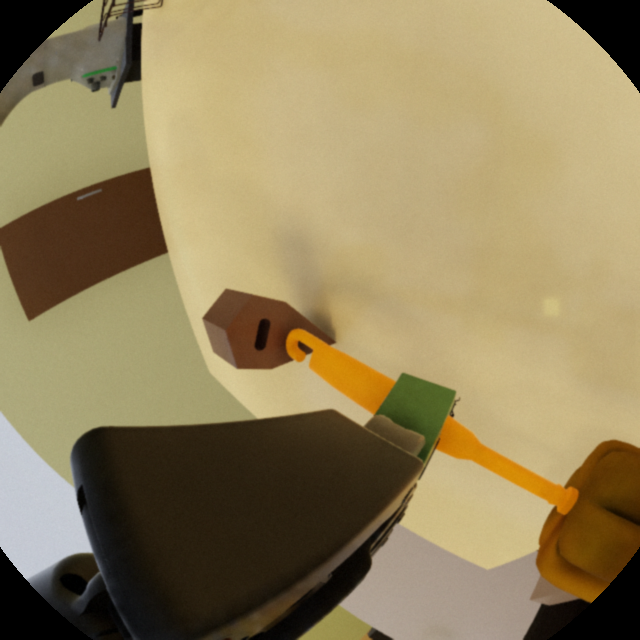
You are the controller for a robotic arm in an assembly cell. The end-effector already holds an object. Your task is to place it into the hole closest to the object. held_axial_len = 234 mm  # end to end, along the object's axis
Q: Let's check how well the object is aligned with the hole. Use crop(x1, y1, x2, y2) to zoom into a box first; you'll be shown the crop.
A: crop(230, 280, 400, 450)
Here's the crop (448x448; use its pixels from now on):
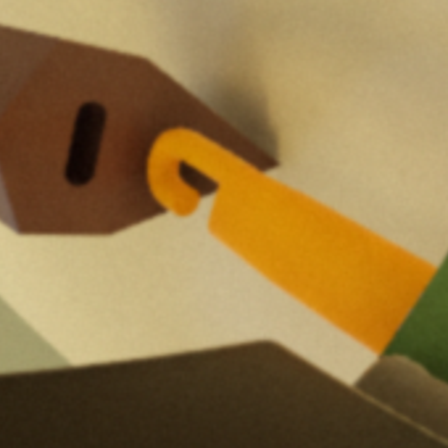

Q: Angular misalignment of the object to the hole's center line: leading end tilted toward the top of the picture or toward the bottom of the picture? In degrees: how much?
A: 8 degrees up

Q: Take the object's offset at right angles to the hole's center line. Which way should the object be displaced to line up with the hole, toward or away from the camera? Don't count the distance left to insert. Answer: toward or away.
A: toward

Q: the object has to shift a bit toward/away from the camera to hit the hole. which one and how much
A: toward, 16.2 mm

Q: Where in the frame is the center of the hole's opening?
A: (85, 144)

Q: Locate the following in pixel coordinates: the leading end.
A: (156, 152)

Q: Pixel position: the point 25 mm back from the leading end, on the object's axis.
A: (230, 200)

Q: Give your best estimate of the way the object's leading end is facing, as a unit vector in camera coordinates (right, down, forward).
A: [-0.64, -0.32, 0.70]

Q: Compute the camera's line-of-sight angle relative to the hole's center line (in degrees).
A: 37

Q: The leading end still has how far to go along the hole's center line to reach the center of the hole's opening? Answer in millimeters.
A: 2.9 mm

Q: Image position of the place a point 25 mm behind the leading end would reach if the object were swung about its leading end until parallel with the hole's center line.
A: (239, 183)

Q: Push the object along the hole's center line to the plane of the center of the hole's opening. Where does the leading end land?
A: (147, 149)
